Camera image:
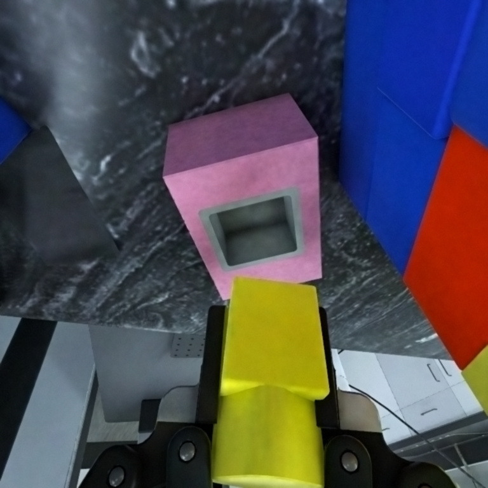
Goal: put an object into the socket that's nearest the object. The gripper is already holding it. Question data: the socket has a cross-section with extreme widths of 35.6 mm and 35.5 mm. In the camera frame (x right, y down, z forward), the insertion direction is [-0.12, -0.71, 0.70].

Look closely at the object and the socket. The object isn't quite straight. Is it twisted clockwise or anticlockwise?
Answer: clockwise
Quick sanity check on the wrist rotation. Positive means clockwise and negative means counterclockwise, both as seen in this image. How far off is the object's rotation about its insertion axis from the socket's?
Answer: 19°
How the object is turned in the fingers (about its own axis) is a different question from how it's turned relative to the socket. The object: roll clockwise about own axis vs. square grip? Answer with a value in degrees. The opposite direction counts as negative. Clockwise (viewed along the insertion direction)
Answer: +9
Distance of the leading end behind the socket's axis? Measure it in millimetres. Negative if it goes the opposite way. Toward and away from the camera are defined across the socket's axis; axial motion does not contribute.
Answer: +11.2
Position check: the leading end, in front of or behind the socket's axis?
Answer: Behind
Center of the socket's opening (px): (256, 234)
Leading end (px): (268, 303)
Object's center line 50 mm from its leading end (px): (267, 449)
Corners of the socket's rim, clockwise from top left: (207, 215), (290, 194), (297, 250), (228, 266)
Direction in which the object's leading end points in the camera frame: [0.07, -0.71, 0.70]
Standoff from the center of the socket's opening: 30.0 mm
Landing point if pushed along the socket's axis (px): (257, 251)
